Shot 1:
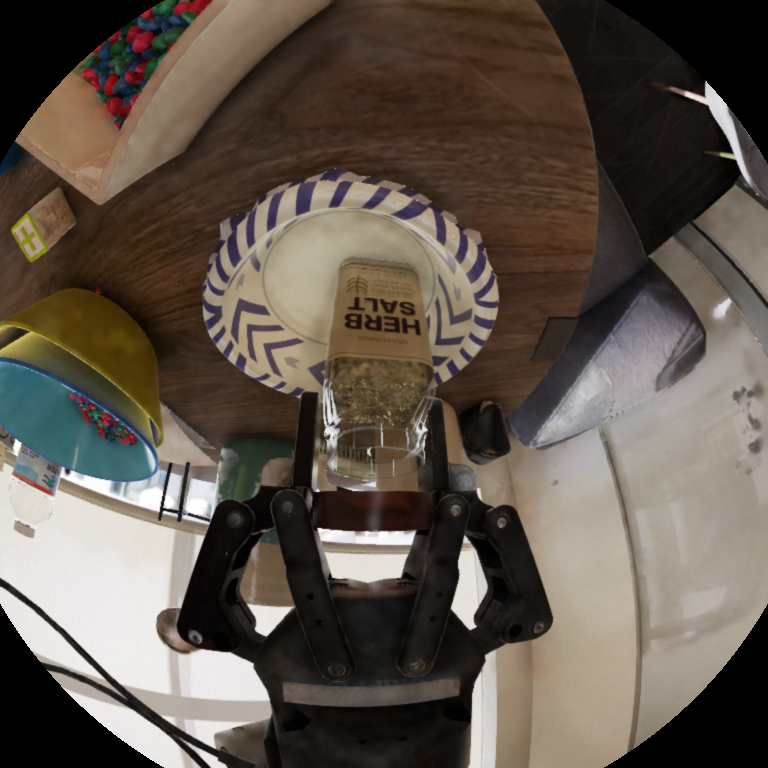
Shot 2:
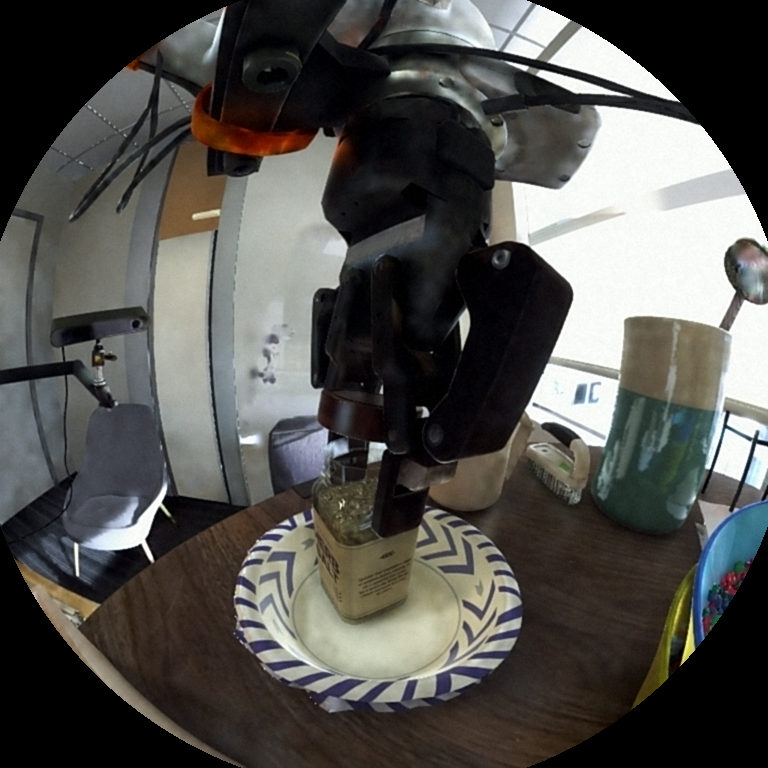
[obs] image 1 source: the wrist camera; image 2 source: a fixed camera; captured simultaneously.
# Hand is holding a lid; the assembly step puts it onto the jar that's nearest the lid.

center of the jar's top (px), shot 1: [376, 465]
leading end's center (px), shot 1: [372, 494]
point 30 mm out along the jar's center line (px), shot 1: [378, 544]
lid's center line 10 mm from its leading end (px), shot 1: [372, 522]
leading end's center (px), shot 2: [367, 426]
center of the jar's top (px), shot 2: [365, 450]
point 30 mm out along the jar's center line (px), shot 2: [367, 383]
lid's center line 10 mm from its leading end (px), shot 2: [371, 403]
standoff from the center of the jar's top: 12 mm
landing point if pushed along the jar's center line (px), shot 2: [367, 451]
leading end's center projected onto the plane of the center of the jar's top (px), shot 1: [371, 464]
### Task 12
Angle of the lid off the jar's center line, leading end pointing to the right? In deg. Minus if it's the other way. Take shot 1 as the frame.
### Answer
1
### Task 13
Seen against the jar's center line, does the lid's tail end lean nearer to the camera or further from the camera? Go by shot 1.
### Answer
further
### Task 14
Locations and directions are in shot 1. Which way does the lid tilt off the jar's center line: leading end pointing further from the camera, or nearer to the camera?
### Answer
nearer
